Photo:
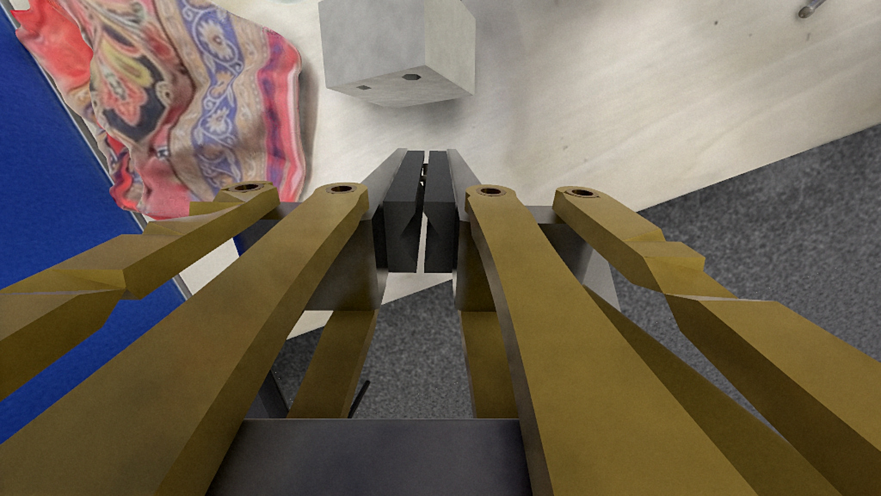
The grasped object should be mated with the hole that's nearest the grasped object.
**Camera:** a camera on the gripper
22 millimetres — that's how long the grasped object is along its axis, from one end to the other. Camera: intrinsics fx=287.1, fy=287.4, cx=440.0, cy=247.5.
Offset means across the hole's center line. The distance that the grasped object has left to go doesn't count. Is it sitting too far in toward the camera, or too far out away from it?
Too far out away from it

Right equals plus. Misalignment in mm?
5.5 mm
